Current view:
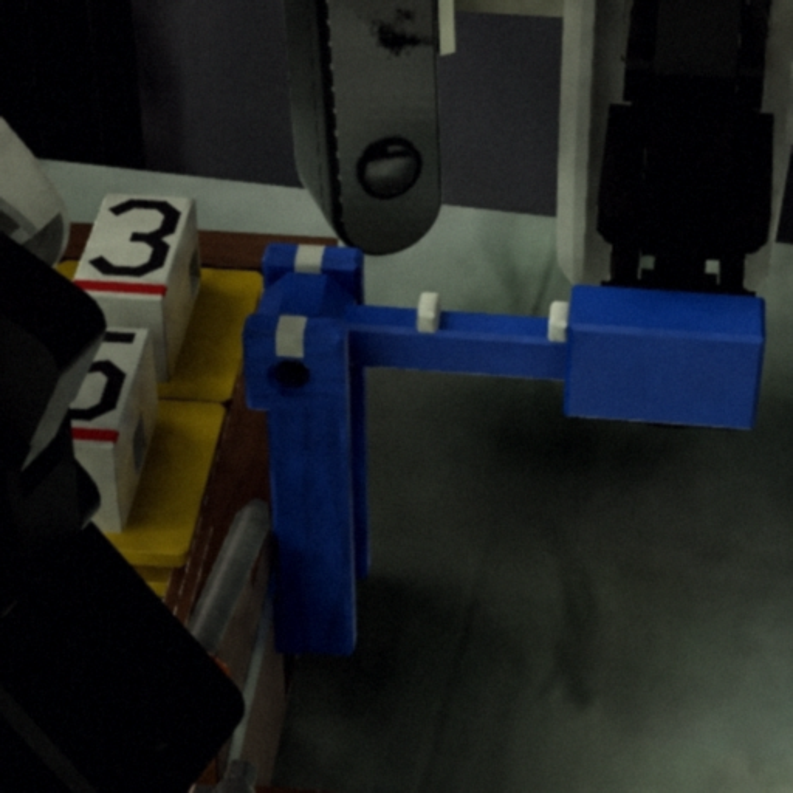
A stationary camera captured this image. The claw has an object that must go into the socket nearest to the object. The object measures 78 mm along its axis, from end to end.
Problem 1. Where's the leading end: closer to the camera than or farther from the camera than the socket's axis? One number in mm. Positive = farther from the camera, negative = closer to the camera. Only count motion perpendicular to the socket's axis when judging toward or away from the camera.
-3
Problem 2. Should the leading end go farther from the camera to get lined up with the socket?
yes
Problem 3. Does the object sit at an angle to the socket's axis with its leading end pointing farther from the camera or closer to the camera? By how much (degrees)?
11 deg closer
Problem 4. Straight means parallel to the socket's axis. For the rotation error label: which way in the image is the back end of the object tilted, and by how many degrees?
Left, 7°
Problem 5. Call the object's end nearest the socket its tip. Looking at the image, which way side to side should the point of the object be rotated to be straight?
Left
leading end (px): (260, 503)
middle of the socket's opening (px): (291, 377)
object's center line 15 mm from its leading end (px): (231, 570)
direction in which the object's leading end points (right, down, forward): [0.29, -0.72, 0.63]
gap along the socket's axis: 39 mm
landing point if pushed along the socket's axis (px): (295, 364)
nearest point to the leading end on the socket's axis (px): (255, 517)
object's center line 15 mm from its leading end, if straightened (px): (245, 562)
